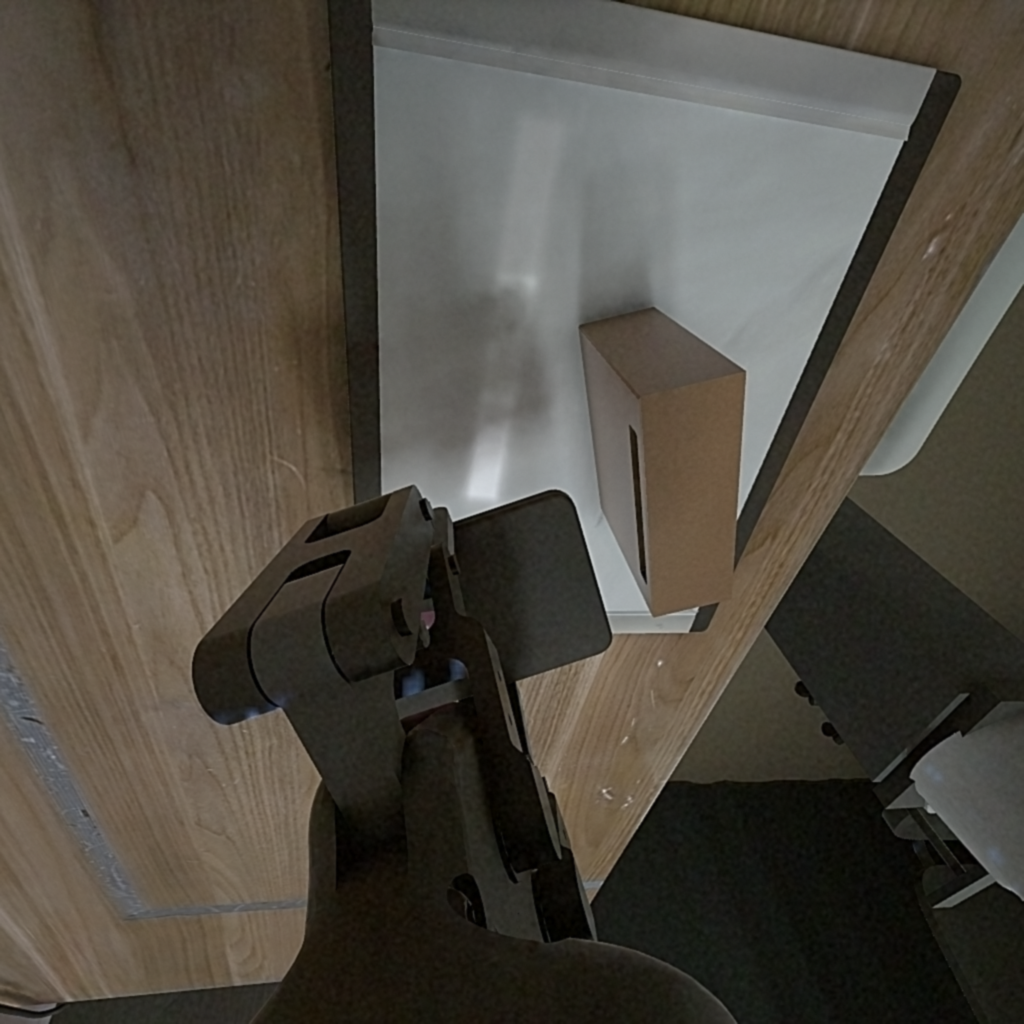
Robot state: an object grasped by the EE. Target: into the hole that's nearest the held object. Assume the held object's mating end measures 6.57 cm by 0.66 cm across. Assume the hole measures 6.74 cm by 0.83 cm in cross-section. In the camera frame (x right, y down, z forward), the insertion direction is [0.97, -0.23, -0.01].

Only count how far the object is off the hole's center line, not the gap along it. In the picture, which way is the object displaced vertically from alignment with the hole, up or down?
Down
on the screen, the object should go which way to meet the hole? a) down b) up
b
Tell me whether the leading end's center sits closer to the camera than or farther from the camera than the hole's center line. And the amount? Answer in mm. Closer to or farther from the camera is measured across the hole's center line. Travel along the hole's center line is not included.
closer, 6.3 mm
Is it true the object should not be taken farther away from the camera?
No
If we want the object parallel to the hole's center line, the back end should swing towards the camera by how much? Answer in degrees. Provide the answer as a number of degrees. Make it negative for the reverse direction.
1
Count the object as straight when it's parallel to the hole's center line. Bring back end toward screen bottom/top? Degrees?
Toward screen top, 5°
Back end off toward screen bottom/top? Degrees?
Toward screen bottom, 5°
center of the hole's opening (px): [638, 511]
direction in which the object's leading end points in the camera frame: [0.95, -0.32, -0.02]
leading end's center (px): [593, 570]
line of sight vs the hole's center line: 77°
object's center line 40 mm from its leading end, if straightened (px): [480, 597]
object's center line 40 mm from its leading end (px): [483, 607]
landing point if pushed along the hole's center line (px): [654, 555]
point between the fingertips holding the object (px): [456, 613]
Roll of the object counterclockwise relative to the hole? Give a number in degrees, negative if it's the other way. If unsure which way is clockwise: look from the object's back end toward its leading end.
12
